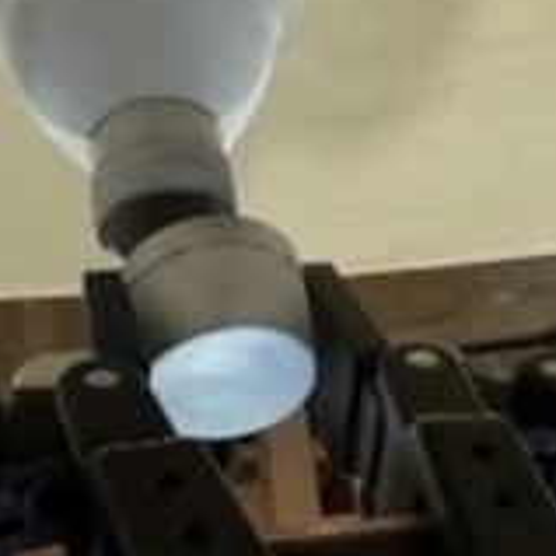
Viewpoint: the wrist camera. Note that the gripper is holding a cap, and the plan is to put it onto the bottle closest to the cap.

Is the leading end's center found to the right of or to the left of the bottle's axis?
right
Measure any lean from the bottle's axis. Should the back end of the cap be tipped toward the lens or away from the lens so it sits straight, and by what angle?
Away from the lens, 8°
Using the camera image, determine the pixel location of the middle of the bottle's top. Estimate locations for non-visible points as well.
[167, 230]
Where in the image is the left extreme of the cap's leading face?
[116, 299]
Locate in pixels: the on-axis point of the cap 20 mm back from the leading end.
[225, 372]
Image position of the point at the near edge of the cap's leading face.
[199, 215]
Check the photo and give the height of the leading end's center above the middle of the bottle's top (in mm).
10.7 mm
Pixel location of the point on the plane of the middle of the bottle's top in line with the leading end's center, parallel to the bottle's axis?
[201, 236]
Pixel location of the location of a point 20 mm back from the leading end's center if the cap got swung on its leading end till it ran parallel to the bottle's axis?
[223, 382]
